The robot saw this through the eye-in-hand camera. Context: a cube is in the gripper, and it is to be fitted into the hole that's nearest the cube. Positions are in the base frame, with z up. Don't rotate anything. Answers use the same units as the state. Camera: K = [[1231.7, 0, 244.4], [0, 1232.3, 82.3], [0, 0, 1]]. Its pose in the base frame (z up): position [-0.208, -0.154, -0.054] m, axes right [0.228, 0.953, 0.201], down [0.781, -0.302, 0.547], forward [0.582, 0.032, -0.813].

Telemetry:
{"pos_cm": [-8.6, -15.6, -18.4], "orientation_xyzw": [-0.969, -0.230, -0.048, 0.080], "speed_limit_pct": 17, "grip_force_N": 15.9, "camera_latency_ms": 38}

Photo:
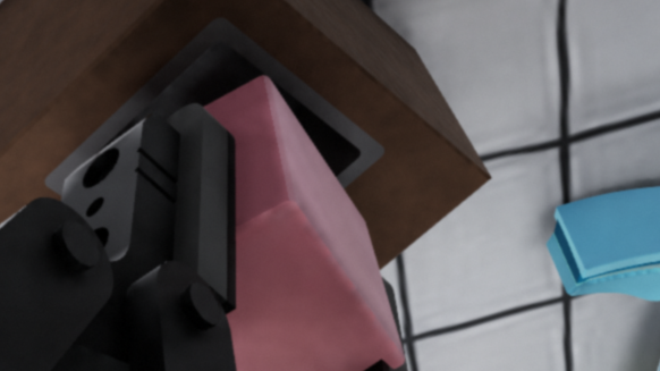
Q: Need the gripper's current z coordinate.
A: -18.4

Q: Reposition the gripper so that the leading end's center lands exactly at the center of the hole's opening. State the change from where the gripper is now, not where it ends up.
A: [-0.2, 0.0, -0.5]

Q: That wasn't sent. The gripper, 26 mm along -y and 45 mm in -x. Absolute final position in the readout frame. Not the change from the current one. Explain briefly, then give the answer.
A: Now at [-8.6, -15.6, -18.4]
Move by [-4.5, -2.6, 0.0]
x: -8.6 - 4.5 = -13.1
y: -15.6 - 2.6 = -18.2
z: -18.4 + 0.0 = -18.4
Answer: [-13.1, -18.2, -18.4]
